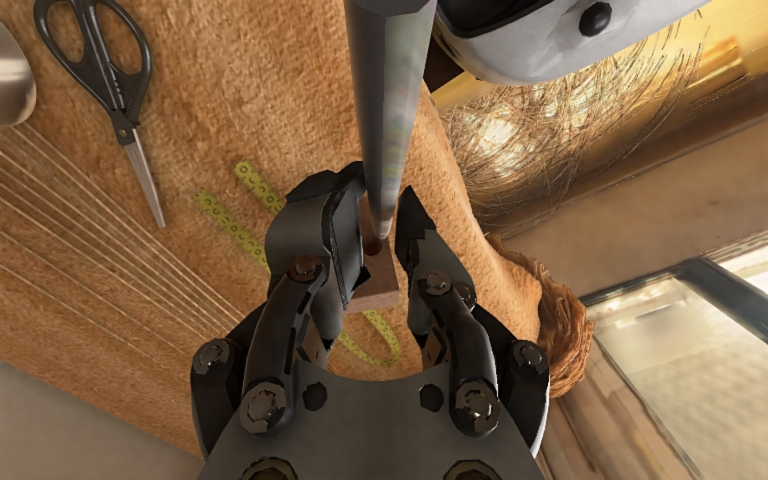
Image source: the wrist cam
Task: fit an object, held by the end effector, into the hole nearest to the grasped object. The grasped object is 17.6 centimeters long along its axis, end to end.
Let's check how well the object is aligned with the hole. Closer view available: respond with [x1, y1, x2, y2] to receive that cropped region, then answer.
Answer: [320, 180, 420, 280]
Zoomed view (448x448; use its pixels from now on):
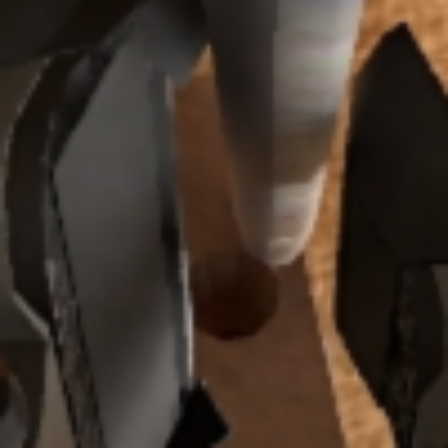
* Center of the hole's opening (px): (229, 293)
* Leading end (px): (274, 235)
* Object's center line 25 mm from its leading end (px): (275, 207)
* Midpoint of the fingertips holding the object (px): (283, 91)
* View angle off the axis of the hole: 24°
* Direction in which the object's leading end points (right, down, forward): [-0.02, 0.13, 0.99]
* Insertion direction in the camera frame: [-0.01, 0.43, 0.90]
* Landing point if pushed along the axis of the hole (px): (274, 246)
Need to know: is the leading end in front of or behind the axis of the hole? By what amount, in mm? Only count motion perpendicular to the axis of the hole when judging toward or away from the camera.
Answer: 8.2 mm behind
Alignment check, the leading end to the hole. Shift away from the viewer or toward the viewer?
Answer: Toward
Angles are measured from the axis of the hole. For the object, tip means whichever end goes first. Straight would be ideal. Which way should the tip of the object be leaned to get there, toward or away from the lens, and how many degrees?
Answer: Toward the lens, 18°
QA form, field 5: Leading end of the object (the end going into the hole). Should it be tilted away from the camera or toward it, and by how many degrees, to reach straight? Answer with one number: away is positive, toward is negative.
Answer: -18°
